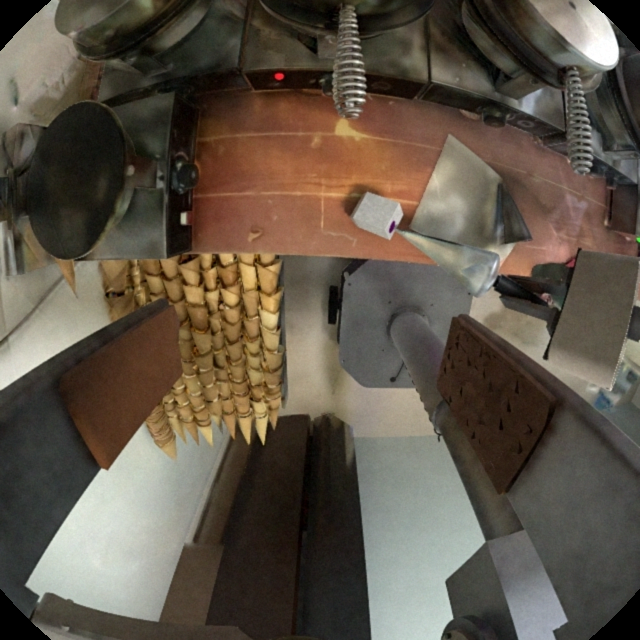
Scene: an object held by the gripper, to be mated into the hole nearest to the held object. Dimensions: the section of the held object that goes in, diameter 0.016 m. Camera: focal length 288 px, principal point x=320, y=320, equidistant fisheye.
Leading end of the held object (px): x=394, y=229
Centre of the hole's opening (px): x=392, y=227
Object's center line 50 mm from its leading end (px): x=427, y=244
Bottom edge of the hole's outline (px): x=389, y=232
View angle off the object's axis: 76 degrees
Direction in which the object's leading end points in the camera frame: [-0.82, -0.48, 0.32]
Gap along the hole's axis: 4.1 mm
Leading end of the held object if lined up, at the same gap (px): x=394, y=228
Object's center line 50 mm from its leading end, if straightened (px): x=427, y=242
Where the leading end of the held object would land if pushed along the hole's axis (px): x=392, y=228
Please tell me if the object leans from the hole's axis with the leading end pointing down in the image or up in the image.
Up
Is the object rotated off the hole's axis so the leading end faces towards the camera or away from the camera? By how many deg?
Towards, 5 degrees
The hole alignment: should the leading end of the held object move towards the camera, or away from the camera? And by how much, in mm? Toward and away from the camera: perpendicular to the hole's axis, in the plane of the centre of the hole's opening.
Unclear from this view: probably between 11.0 mm towards and 7.0 mm away. A closer look or another angle would help.
